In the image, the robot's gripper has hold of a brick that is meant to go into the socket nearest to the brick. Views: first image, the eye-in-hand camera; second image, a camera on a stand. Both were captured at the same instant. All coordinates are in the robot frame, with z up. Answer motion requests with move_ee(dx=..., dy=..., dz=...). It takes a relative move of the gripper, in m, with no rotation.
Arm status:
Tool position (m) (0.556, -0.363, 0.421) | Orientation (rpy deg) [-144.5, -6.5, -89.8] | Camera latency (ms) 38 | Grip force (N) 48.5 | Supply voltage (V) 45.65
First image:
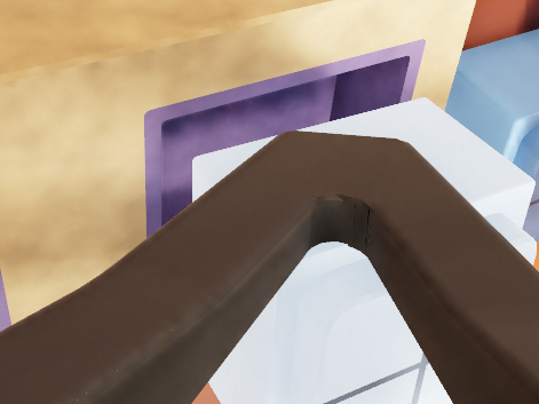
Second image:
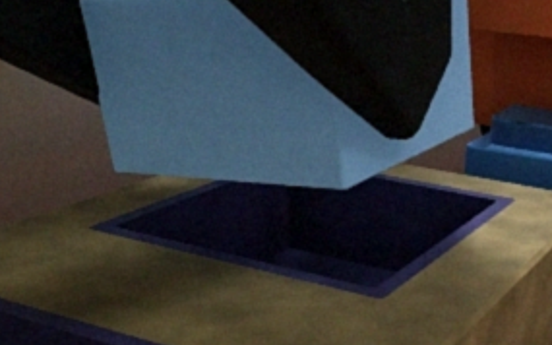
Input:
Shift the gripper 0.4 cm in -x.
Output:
move_ee(dx=-0.004, dy=0.000, dz=0.000)

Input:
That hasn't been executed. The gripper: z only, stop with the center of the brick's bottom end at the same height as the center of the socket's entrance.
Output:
move_ee(dx=0.000, dy=0.000, dz=-0.009)
